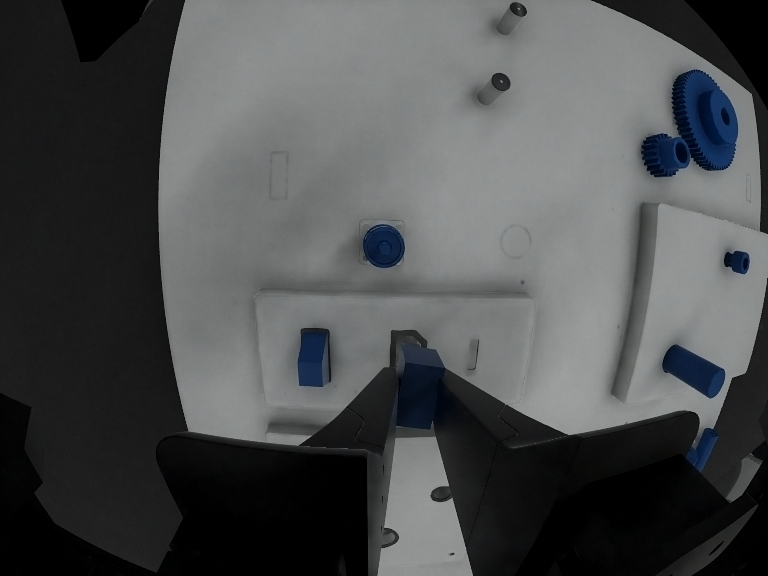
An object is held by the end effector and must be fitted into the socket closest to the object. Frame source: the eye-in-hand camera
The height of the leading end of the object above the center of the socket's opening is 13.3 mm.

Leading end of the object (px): (409, 364)
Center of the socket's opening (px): (408, 357)
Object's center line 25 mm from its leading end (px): (417, 395)
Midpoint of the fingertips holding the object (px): (408, 382)
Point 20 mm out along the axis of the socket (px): (413, 379)
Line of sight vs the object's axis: 22°
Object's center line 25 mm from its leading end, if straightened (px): (418, 399)
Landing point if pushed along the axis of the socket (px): (406, 351)

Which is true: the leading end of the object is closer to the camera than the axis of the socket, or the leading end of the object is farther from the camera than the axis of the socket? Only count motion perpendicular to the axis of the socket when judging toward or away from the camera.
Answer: Closer

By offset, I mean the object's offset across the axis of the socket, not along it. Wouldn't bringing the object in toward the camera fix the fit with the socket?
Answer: No

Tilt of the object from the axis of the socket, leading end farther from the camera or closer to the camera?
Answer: Farther

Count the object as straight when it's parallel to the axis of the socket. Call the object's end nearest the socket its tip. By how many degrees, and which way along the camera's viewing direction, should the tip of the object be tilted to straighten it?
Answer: 3° toward the camera
